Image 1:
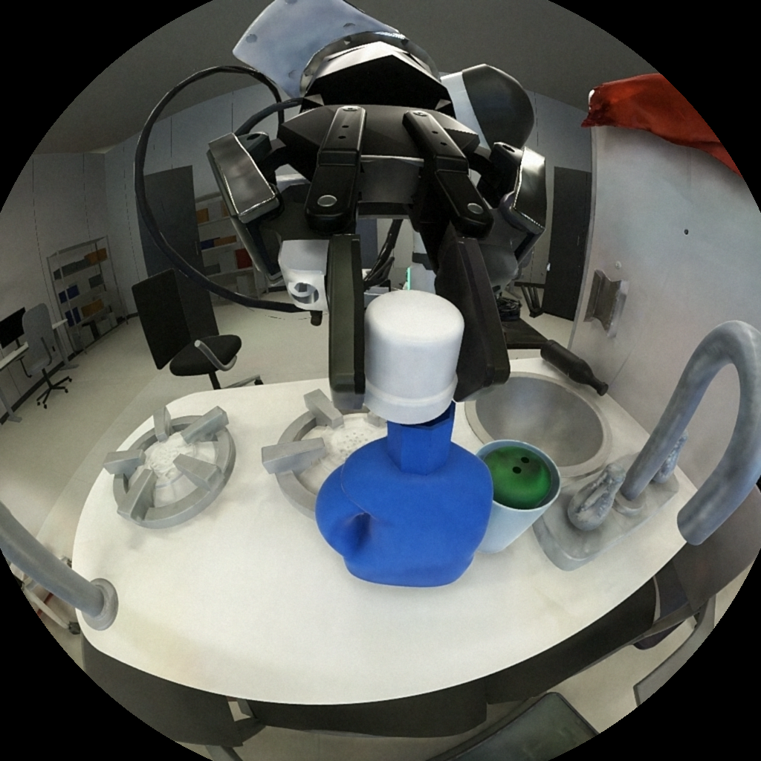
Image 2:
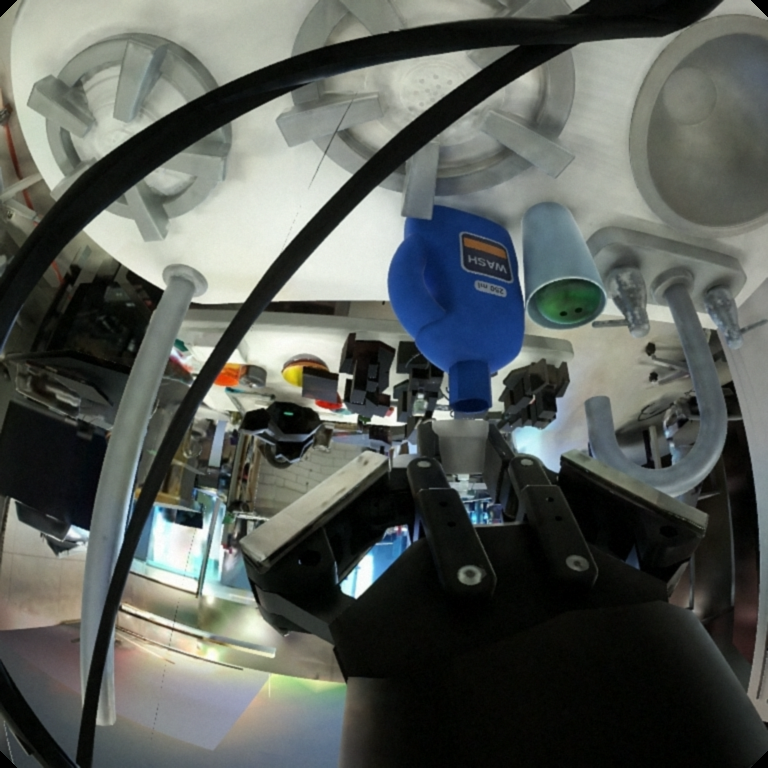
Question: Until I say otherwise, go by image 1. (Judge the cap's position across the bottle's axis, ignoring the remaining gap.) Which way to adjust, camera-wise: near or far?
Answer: Far.

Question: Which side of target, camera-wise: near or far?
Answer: Near.

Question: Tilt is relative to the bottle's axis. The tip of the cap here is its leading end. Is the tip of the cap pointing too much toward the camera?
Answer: No

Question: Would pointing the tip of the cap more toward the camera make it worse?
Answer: No

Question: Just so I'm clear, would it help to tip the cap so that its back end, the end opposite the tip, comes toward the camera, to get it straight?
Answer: No

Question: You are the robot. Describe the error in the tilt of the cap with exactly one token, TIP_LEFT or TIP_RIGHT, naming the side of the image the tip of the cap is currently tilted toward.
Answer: TIP_LEFT

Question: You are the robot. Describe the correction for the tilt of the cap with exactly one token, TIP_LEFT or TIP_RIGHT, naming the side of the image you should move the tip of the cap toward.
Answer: TIP_RIGHT

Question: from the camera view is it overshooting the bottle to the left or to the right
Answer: to the left
